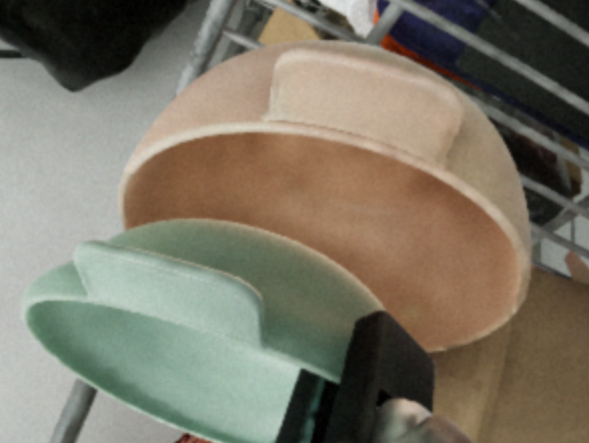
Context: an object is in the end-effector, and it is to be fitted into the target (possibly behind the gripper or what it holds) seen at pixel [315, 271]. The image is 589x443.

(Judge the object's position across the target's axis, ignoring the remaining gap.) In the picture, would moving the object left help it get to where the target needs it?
No

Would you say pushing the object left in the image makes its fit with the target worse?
Yes

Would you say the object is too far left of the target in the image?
Yes

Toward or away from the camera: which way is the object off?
Away from the camera

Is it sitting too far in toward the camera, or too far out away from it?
Too far out away from it
